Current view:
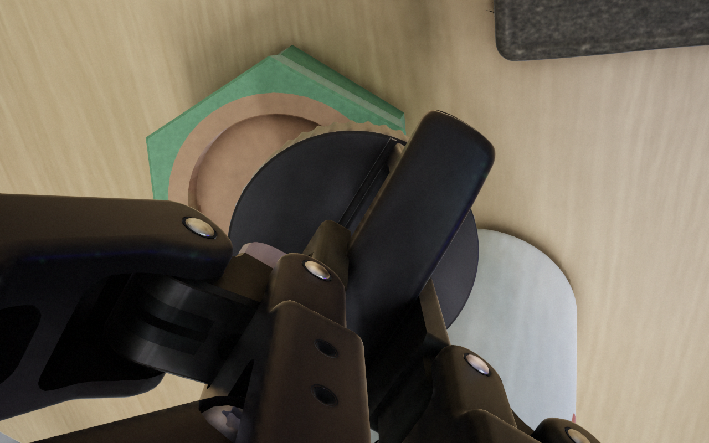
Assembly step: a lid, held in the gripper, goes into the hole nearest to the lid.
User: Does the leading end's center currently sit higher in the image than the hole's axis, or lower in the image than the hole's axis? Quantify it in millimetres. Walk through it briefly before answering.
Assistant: Leading end at (353, 233), hole at (279, 206)
Gap along the axis ≈ 50.6 mm
Pushed straight in, it lands at (356, 194)
Its miss has a component of 11.9 px up in the image
Scale that way ≈ 2.55 px/mm
Offset = 11.9 / 2.55 = 4.7 mm
Final answer: higher, 4.7 mm
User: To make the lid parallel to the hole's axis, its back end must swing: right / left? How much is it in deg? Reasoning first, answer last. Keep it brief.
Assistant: Leading end at (353, 233)
50 mm back along its center line: (350, 300)
If it were straight, that would be at (348, 298)
The difference has a component of 2.0 px right
At about 4.44 px/mm, that's 2.0 / 4.44 = 0.5 mm
Its back end leans asin(0.5 / 50) = 1° that way, so its leading end points left
Final answer: left, 1°
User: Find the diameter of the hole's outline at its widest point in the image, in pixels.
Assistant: 185 px
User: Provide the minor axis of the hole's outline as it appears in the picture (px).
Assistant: 176 px
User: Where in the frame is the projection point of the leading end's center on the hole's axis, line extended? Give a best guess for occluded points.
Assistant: (256, 247)
